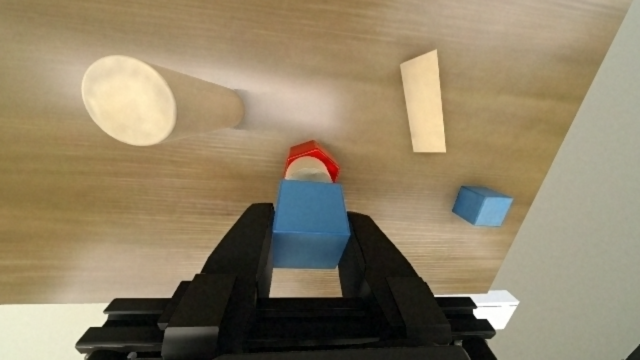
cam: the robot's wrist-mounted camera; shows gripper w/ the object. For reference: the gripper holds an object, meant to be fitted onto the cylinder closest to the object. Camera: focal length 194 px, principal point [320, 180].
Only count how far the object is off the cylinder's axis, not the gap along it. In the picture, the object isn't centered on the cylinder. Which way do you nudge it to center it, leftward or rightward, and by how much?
Rightward, 0.9 mm
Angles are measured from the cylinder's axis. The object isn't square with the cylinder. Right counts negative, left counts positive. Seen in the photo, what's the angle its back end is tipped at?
5°
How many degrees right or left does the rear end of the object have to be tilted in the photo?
5° right.
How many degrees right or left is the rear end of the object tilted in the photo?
5° left.
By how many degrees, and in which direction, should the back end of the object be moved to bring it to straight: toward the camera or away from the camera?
21°, toward the camera
